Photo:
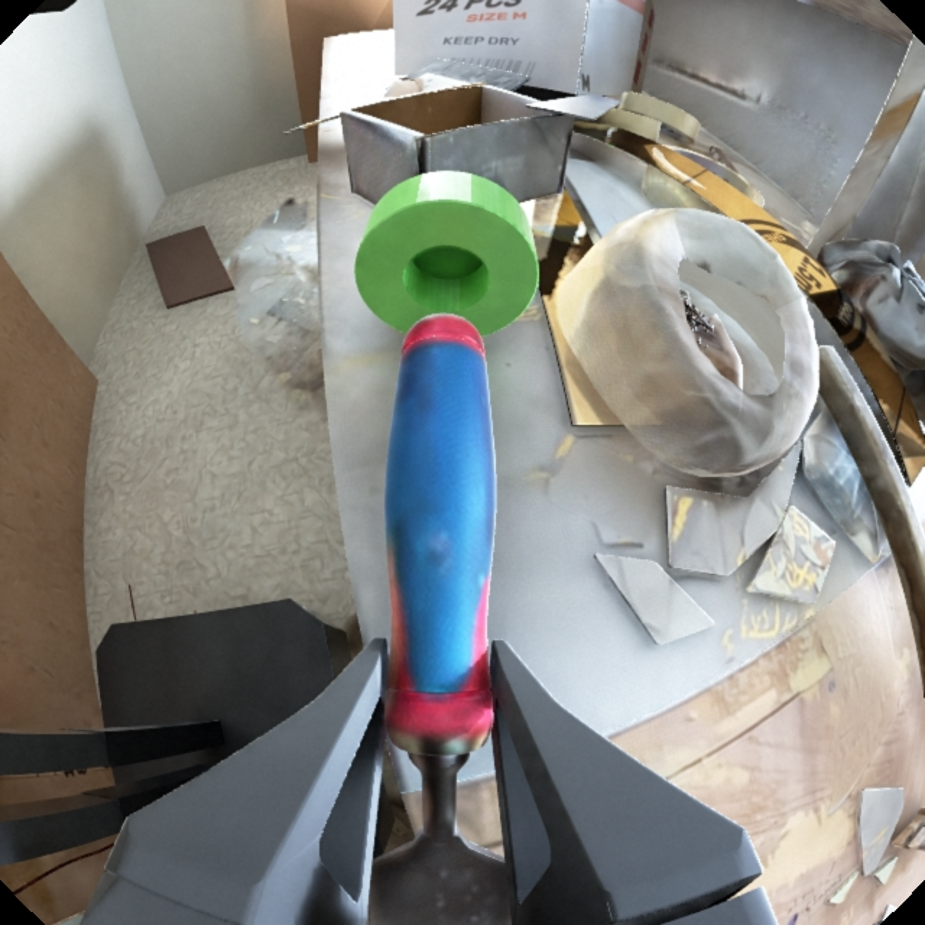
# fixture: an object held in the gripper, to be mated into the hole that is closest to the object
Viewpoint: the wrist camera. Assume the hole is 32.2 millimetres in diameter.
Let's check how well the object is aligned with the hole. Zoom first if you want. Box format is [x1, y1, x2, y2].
[180, 130, 710, 660]
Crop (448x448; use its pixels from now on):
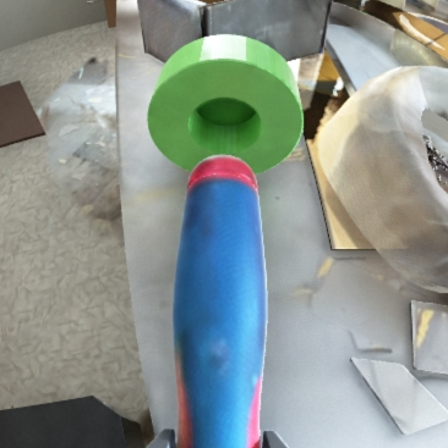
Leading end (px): (222, 171)
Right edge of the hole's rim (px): (261, 129)
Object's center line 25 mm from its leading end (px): (221, 226)
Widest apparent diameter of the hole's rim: 74 px
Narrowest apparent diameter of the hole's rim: 56 px
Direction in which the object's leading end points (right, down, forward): [0.00, -0.92, 0.40]
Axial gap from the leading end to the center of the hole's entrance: 29.9 mm
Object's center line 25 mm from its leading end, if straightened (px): (220, 223)
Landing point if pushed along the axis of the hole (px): (225, 124)
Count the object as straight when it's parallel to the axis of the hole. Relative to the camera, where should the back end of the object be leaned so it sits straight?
Toward the camera
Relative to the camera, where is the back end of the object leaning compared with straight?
Away from the camera
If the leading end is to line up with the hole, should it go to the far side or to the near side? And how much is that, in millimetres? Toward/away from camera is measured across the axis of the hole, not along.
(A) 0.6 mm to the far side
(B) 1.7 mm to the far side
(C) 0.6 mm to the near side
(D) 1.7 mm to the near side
B
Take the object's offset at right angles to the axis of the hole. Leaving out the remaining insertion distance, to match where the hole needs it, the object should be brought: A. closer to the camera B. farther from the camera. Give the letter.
B
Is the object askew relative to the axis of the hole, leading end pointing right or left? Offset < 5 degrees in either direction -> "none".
none
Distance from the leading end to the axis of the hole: 1.7 mm
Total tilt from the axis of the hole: 3.9 degrees
